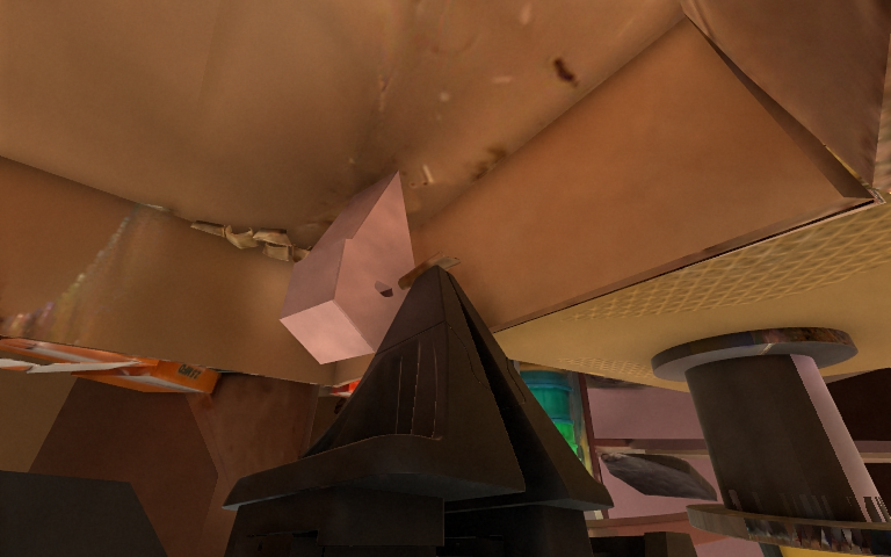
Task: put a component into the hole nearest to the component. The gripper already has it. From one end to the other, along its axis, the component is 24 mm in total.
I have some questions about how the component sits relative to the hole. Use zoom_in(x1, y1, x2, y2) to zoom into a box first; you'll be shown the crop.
zoom_in(330, 190, 480, 340)
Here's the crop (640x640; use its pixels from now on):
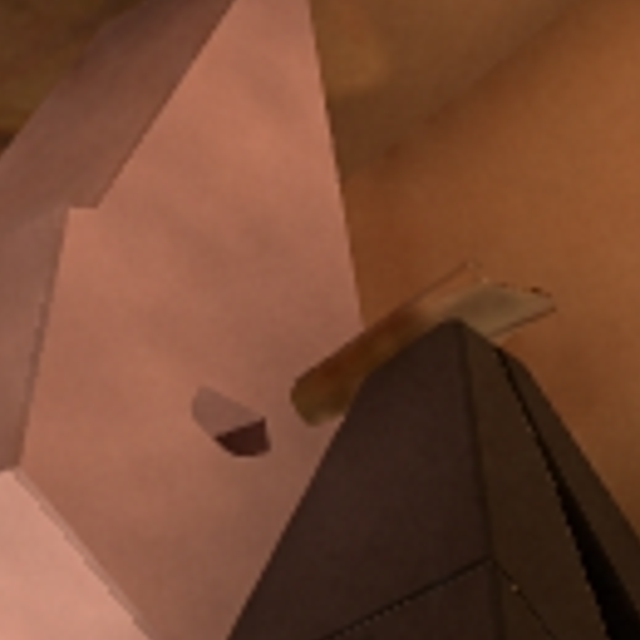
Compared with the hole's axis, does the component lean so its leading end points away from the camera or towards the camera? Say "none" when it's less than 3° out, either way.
Towards
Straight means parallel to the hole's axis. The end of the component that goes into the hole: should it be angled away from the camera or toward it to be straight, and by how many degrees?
Away from the camera, 19°
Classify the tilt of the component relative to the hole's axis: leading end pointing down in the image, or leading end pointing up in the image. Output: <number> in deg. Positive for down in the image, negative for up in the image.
+7
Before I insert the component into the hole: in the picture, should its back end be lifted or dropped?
Dropped
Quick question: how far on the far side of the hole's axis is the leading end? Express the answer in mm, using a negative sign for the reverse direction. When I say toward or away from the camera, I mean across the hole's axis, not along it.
+7.1
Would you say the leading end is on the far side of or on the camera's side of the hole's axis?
Far side
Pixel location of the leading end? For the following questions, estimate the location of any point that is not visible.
(298,406)
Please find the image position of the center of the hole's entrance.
(230,426)
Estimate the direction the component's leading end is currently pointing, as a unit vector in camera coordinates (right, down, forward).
[-0.87, 0.43, 0.23]
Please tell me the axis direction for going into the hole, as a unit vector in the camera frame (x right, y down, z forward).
[-0.80, 0.27, 0.54]
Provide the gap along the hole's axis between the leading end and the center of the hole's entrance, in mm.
1.5 mm
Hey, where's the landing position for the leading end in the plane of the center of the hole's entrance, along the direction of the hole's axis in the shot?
(285,410)
